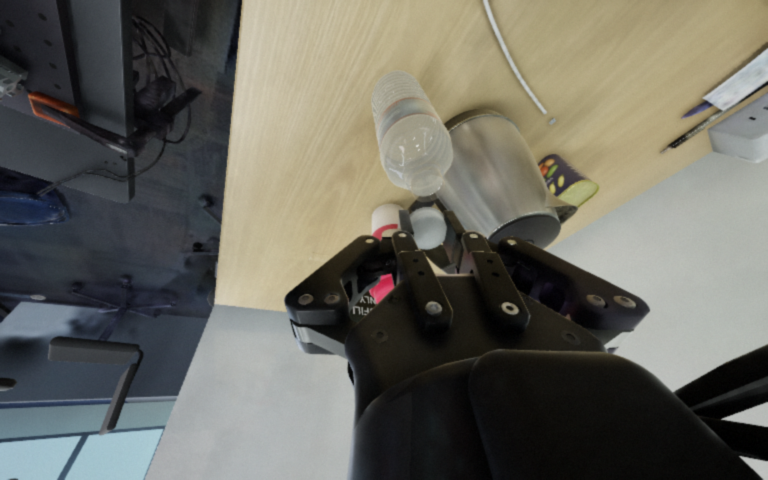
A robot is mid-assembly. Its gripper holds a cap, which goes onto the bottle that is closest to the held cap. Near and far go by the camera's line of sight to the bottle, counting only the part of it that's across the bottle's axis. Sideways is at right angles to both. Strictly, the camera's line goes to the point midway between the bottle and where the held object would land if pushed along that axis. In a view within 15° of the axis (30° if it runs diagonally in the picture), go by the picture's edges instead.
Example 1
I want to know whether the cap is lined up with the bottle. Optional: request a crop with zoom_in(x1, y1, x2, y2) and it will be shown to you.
zoom_in(360, 150, 470, 260)
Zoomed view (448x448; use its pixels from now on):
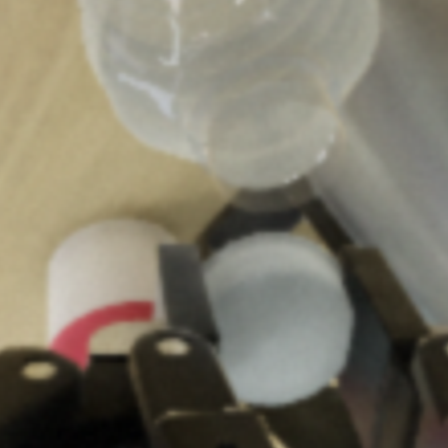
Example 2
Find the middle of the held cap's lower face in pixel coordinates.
x=266, y=307
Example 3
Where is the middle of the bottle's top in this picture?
x=270, y=137
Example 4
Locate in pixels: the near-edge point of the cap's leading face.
x=241, y=237
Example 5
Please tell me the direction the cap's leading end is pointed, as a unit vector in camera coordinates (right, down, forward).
[0.01, -0.54, 0.84]
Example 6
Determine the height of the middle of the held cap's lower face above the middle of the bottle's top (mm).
32.4 mm
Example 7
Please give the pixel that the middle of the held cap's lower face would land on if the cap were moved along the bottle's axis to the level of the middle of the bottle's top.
x=231, y=191
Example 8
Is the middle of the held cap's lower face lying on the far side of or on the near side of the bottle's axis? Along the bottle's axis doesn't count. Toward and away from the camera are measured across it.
far side
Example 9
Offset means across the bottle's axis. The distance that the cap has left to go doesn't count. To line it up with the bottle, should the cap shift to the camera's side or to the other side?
the camera's side
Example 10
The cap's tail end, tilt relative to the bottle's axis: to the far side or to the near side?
near side
